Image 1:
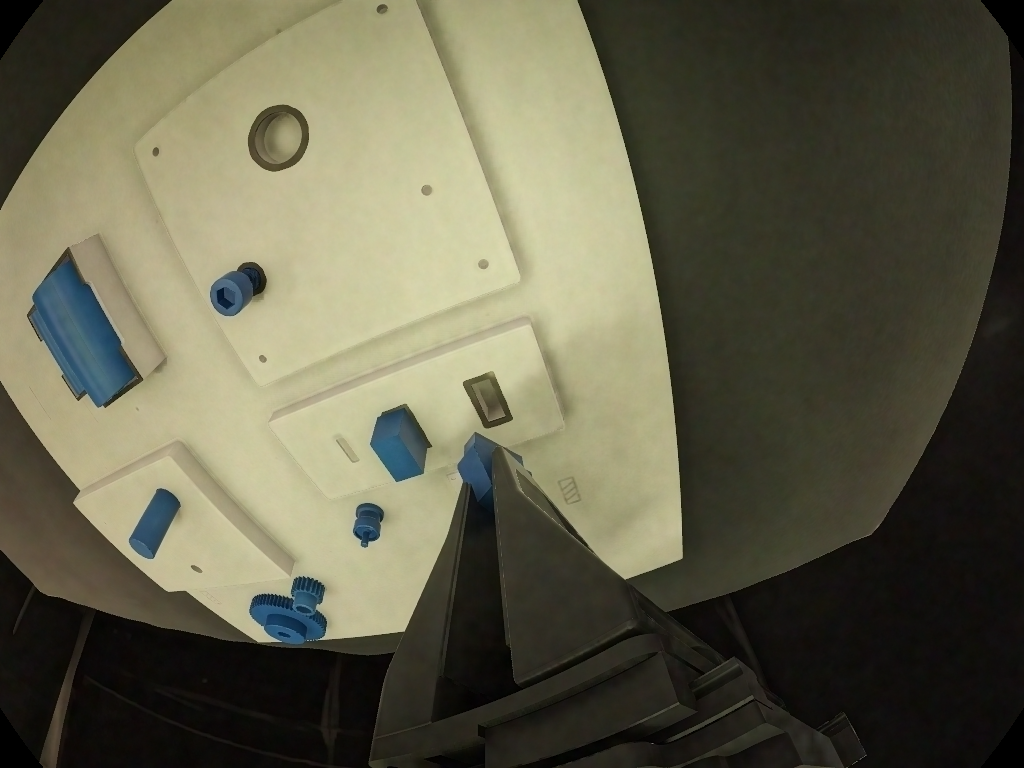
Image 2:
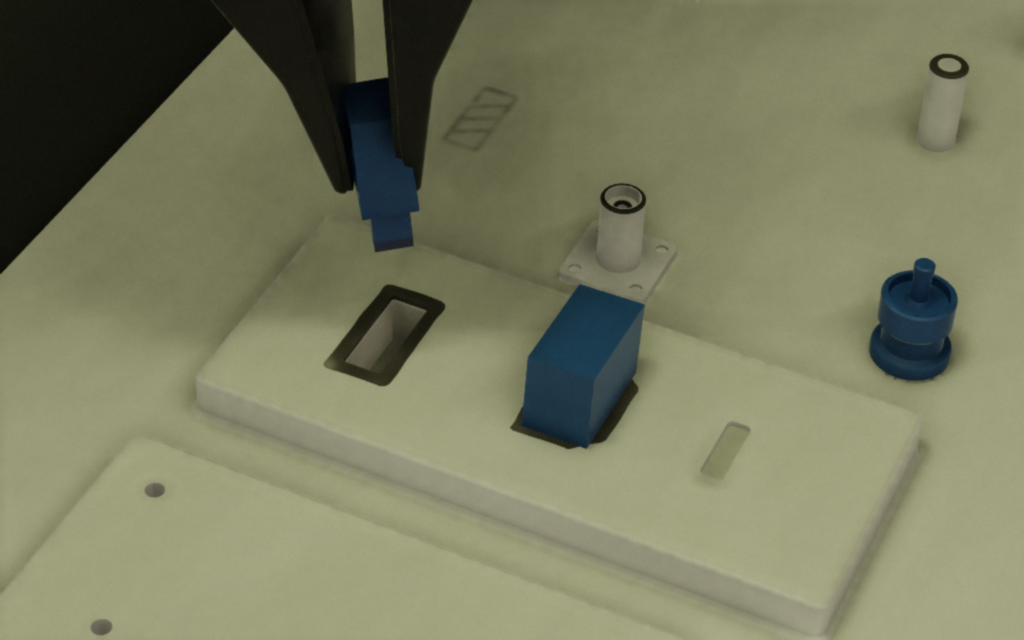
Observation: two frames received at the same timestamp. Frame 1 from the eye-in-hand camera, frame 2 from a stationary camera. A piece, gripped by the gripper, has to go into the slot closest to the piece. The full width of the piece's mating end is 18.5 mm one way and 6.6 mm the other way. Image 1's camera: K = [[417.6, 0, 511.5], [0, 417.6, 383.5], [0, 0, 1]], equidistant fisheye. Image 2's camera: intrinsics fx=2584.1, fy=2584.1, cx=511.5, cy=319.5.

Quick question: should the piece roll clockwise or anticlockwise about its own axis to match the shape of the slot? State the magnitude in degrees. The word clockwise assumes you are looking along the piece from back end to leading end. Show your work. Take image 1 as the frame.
Across its leading end, its midline runs from (469, 438) to (516, 463)
Matched to the slot, that would run from (483, 429) to (503, 472)
So it's rolled about 36° anticlockwise
Answer: Clockwise, 36 degrees
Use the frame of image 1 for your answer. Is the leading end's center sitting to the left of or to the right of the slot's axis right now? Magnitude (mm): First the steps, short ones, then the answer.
Leading end at (493, 451), slot at (488, 401)
Gap along the axis ≈ 28.9 mm
Pushed straight in, it lands at (488, 401)
Its miss has a component of 0.5 px to the left
Scale that way ≈ 2.62 px/mm
Offset = 0.5 / 2.62 = 0.2 mm
Answer: Left, 0.2 mm
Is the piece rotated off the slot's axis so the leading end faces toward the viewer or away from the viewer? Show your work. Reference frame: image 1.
Leading end at (493, 451)
10 mm back along its center line: (494, 469)
If it were straight, that would be at (495, 472)
The difference has a component of 3.1 px toward the viewer
At about 2.31 px/mm, that's 3.1 / 2.31 = 1.3 mm
Its back end leans asin(1.3 / 10) = 7° that way, so its leading end points away from the viewer
Answer: Away
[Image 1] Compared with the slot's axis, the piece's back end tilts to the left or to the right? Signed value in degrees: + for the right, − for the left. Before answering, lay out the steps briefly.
Leading end at (493, 451)
10 mm back along its center line: (494, 469)
If it were straight, that would be at (495, 472)
The difference has a component of 0.4 px to the left
At about 3.26 px/mm, that's 0.4 / 3.26 = 0.1 mm
Its back end leans asin(0.1 / 10) = 1° that way, so its leading end points to the right
Answer: -1
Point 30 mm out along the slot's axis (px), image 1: (494, 454)
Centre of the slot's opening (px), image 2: (386, 333)
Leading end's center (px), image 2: (386, 210)
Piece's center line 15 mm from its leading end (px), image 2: (378, 147)
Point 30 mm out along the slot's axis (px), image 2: (386, 204)
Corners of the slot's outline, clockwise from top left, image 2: (392, 294), (430, 307), (379, 374), (341, 361)
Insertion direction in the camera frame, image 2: [-0.03, 0.73, 0.68]
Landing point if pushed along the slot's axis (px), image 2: (386, 335)
